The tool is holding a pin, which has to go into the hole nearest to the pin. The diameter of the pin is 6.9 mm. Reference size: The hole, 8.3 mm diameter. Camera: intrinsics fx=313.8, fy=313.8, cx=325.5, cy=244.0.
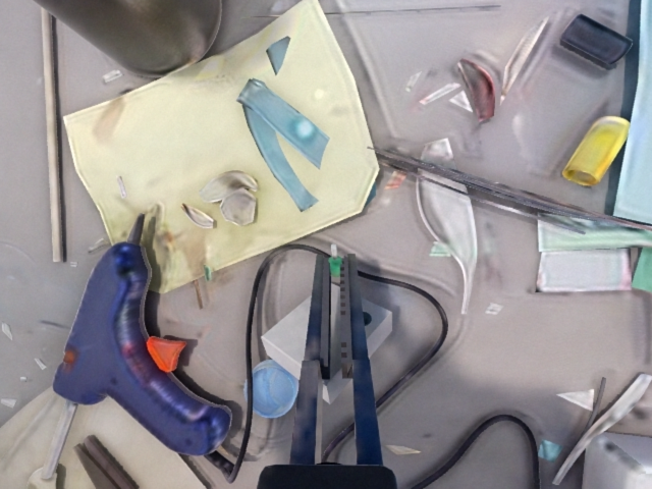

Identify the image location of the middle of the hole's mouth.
[361, 318]
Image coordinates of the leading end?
[336, 273]
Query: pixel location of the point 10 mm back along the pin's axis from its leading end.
[334, 256]
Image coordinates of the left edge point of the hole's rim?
[353, 319]
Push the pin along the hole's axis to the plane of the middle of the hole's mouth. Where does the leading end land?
[342, 312]
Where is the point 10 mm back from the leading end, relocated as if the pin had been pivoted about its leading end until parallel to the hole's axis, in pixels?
[334, 257]
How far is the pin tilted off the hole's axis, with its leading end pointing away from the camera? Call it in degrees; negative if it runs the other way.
-1
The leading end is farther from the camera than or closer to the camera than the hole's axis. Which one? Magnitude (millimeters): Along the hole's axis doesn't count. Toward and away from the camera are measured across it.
6.2 mm farther
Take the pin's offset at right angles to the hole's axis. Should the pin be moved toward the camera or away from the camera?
toward the camera
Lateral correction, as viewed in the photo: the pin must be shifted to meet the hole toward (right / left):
Right
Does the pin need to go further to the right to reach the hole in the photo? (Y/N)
Y
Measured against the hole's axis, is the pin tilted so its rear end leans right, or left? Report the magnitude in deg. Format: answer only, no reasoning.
1 deg right
